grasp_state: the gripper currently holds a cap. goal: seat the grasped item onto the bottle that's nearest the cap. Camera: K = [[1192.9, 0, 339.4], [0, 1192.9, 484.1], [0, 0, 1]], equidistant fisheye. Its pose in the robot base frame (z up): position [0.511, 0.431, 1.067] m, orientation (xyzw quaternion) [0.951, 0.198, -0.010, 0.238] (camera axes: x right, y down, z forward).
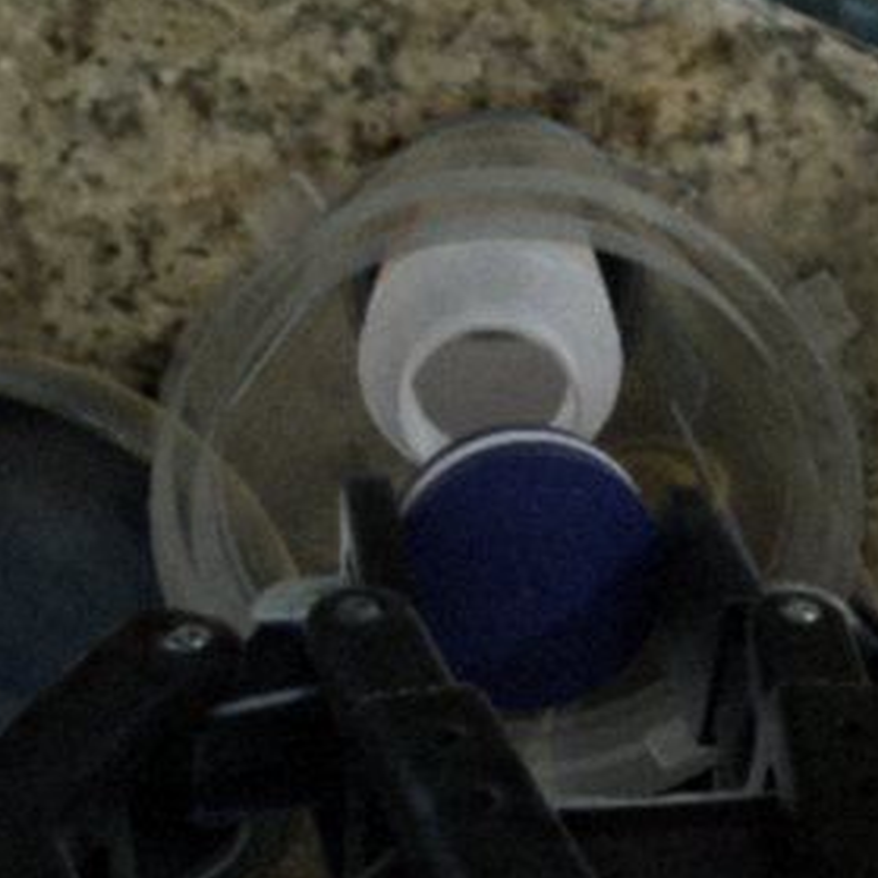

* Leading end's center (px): [517, 554]
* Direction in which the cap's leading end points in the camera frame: [-0.01, -0.29, 0.96]
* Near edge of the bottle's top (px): [487, 322]

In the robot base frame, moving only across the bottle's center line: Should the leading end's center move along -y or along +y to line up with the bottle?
+y
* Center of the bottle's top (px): [490, 409]

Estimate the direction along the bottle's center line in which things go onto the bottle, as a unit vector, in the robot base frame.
[0.00, 0.00, -1.00]
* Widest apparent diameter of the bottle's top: 183 px
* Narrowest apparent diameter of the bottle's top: 168 px

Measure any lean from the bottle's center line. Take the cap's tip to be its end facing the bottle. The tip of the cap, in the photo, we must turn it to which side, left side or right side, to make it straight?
right

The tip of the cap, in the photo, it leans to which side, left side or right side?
left
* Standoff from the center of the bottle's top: 36.1 mm
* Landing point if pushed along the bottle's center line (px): [513, 450]

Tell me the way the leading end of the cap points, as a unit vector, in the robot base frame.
[-0.05, -0.21, -0.98]

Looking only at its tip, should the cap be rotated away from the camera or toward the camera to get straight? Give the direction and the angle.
Toward the camera, 10°

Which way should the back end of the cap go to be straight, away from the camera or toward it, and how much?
Away from the camera, 10 degrees.

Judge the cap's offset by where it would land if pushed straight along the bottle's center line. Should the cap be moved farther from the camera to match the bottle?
No

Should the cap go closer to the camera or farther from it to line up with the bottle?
Closer
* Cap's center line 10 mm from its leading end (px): [527, 578]
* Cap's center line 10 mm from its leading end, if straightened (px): [518, 589]
